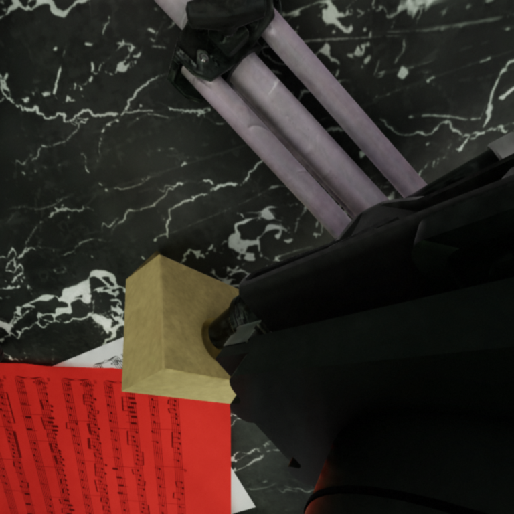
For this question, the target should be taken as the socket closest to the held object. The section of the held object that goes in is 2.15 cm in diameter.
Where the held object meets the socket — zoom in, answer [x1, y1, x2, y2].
[160, 300, 270, 410]
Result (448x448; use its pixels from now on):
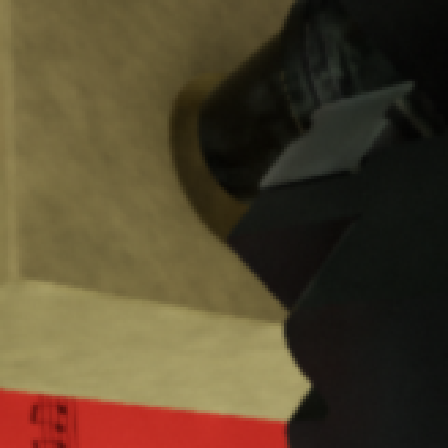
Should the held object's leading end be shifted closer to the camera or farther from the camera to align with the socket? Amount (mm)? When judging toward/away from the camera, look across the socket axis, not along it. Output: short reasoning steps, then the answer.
Leading end at (240, 146), socket at (242, 163)
Gap along the axis ≈ 1.6 mm
Pushed straight in, it lands at (232, 151)
Its miss has a component of 3.8 px closer to the camera
Scale that way ≈ 4.53 px/mm
Offset = 3.8 / 4.53 = 0.8 mm
Final answer: 0.8 mm farther
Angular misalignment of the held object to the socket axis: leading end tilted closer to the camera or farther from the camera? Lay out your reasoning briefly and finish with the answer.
If it were straight, the held object would be seen about 52° from end-on
It's seen about 48° from end-on
Its tail end leans 52 - 48 = 4° closer to the camera, so its leading end points farther from the camera
Final answer: Farther
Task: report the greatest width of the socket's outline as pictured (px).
199
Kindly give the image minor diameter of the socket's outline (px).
123
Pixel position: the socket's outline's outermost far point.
(293, 135)
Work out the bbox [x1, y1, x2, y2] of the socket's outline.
[169, 72, 309, 259]
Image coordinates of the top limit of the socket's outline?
(197, 75)
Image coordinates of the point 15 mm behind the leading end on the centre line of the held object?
(317, 109)
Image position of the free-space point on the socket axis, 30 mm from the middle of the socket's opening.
(407, 75)
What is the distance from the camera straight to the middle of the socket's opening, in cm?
21.1 cm
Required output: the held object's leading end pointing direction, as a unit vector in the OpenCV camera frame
[-0.73, 0.44, 0.52]
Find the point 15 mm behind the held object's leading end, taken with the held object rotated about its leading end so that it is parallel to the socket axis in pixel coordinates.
(320, 103)
